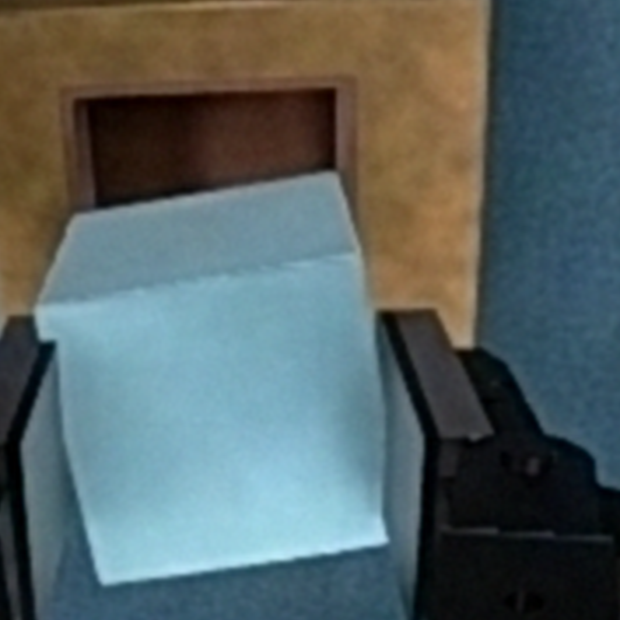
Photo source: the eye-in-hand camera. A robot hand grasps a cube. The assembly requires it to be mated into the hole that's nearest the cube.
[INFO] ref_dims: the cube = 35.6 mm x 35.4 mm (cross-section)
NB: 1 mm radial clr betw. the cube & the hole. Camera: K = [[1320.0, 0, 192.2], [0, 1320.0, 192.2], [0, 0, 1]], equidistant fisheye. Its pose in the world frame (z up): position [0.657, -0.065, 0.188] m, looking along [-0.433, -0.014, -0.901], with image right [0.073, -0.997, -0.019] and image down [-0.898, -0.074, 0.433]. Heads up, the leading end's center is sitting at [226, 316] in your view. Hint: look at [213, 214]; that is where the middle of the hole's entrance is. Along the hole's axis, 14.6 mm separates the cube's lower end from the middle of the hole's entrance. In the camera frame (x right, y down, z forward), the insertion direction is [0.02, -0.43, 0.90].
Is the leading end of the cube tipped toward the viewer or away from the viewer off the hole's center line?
Away
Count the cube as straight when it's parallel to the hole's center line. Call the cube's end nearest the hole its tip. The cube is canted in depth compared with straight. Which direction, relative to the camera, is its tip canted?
Away from the camera
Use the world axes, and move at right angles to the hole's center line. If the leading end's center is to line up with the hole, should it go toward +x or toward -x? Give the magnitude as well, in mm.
+x, 7.9 mm
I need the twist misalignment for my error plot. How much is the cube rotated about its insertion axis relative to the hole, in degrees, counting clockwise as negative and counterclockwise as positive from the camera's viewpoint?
7.8°
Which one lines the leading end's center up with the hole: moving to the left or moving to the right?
Left
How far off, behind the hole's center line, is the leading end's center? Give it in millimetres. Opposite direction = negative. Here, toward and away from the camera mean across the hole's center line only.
+8.1
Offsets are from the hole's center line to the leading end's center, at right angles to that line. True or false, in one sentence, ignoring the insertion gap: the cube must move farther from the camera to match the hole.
False, it must not move farther from the camera.
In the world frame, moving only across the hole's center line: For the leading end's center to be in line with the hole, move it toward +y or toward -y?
+y
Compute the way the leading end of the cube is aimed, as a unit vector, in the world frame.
[-0.18, -0.03, -0.98]
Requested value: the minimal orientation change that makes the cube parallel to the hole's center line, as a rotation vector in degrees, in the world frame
[2, -11, 0]
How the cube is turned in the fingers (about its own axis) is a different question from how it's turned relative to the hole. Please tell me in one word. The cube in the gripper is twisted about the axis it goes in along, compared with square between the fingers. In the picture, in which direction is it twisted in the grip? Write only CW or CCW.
CCW
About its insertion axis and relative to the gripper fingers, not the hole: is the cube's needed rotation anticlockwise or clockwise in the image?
clockwise
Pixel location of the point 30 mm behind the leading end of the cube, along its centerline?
[224, 407]
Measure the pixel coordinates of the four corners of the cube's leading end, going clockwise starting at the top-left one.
[71, 214], [336, 169], [373, 412], [123, 451]
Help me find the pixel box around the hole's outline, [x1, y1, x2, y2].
[71, 87, 345, 330]
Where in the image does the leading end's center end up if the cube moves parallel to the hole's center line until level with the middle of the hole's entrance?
[226, 264]
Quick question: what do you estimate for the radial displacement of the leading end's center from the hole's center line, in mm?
8.3 mm
